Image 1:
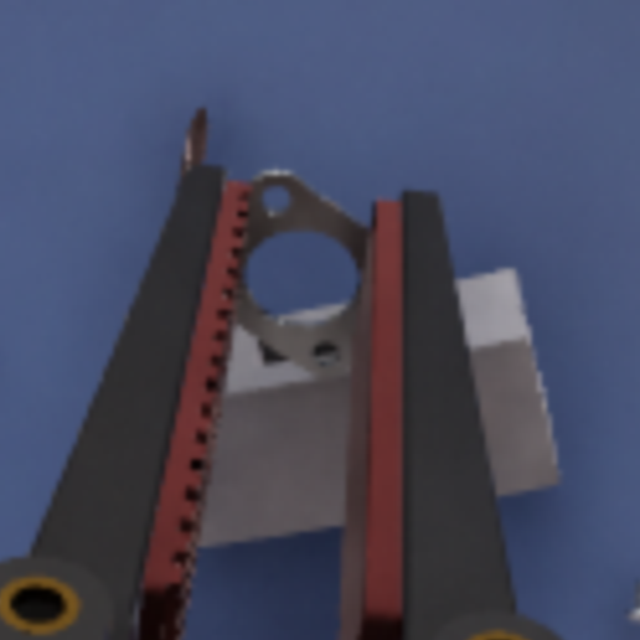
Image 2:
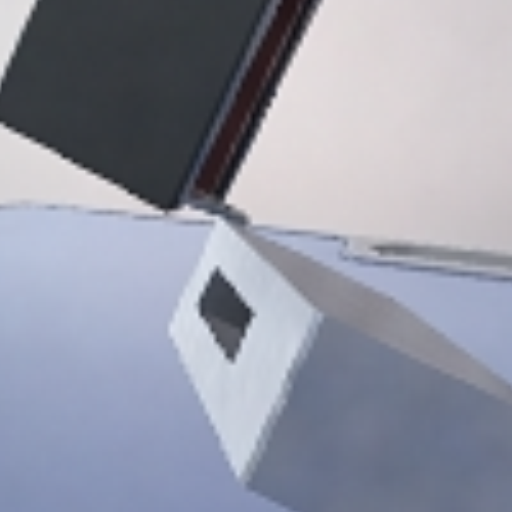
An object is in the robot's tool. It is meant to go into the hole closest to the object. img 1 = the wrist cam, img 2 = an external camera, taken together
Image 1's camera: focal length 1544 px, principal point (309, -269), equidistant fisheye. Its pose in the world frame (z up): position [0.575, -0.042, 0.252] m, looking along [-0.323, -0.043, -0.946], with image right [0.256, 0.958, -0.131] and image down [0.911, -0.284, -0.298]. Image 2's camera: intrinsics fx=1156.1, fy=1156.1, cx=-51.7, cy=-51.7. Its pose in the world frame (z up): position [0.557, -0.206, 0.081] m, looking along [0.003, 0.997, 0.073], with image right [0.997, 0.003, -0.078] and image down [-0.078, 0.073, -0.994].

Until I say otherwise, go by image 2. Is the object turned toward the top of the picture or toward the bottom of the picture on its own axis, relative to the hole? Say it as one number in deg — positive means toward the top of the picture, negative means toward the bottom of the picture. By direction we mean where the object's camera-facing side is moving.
-2
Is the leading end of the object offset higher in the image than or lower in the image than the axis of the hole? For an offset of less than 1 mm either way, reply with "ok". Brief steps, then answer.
Leading end at (248, 221), hole at (222, 310)
Gap along the axis ≈ 1.9 mm
Pushed straight in, it lands at (264, 228)
Its miss has a component of 91.7 px toward the top of the picture
Scale that way ≈ 8.7 px/mm
Offset = 91.7 / 8.7 = 10.5 mm
So: Higher
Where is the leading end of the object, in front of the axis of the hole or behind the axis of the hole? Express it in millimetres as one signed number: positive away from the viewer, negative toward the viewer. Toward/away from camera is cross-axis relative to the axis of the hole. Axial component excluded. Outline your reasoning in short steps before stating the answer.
Image 2: leading end at (248, 221), hole at (222, 310)
Image 1: leading end at (333, 375), hole at (350, 337)
Let g be the gap along the axis, d the offset away from image 2's camera, and s the offset downward in image 2
s ≈ -10.5 mm
In image 2 it looks 1.1 mm out along the axis: 0.97 g + 0.24 d + 0.01 s = 1.1
In image 1 it looks -3.3 mm across the axis (right is positive): 1.0 d + 0.04 s = -3.3
Solving: g = 2.0 mm, d = -2.9 mm
So: -2.9
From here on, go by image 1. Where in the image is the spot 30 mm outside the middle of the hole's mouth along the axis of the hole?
(296, 142)
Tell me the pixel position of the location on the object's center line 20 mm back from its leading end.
(291, 244)
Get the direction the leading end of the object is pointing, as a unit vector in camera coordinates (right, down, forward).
[0.26, 0.95, 0.18]
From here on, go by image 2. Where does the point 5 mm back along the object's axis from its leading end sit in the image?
(209, 202)
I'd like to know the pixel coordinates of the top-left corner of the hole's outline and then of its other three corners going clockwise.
(215, 263), (255, 313), (231, 366), (195, 307)
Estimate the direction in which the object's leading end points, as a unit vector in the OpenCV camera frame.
[0.91, 0.41, -0.06]
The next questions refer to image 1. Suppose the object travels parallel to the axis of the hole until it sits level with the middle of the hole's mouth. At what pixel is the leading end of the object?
(337, 386)
